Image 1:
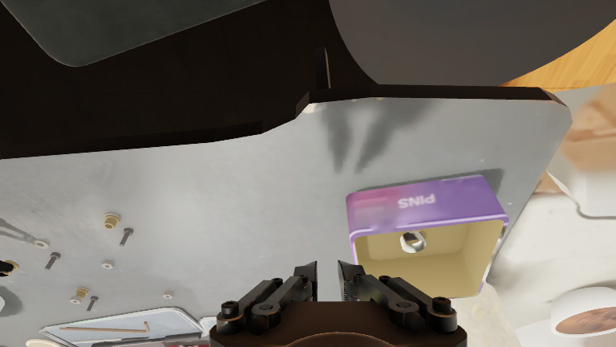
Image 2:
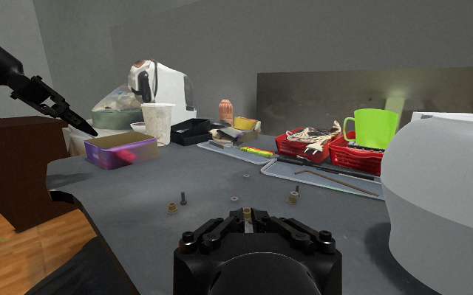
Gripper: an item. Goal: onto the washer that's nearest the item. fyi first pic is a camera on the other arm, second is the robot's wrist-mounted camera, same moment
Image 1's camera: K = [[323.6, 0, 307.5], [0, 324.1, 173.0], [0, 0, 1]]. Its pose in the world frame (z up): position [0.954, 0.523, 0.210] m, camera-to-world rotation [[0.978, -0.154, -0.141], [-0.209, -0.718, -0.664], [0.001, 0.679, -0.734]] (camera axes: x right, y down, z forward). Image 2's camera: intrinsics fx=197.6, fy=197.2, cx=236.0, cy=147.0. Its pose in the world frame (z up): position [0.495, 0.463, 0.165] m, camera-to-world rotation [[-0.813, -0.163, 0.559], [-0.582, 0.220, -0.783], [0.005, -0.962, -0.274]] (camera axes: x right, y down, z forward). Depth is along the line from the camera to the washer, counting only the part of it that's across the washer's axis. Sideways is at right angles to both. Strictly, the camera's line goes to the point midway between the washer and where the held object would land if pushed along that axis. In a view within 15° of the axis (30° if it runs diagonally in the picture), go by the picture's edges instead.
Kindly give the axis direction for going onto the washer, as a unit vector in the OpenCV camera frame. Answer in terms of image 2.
[0.00, 0.96, 0.27]
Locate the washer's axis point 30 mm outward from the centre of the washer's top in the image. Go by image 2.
x=242, y=208
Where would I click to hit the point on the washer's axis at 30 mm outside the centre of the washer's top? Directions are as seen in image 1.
x=22, y=269
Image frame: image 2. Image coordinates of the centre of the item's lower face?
x=246, y=216
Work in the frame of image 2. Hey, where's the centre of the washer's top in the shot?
x=242, y=230
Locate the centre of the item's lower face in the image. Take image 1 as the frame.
x=12, y=264
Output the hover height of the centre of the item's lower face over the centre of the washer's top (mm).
26.5
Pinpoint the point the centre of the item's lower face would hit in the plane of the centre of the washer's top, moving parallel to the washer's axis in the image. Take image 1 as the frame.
x=28, y=242
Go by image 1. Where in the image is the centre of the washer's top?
x=40, y=244
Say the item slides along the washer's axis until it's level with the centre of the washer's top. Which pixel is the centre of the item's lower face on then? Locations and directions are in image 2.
x=246, y=236
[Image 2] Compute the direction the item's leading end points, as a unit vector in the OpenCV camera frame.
[0.01, 0.92, 0.40]
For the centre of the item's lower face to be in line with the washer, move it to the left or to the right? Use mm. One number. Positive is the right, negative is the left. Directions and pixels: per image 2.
-4.6
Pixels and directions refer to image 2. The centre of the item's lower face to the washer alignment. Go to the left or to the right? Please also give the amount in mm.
4.6 mm left
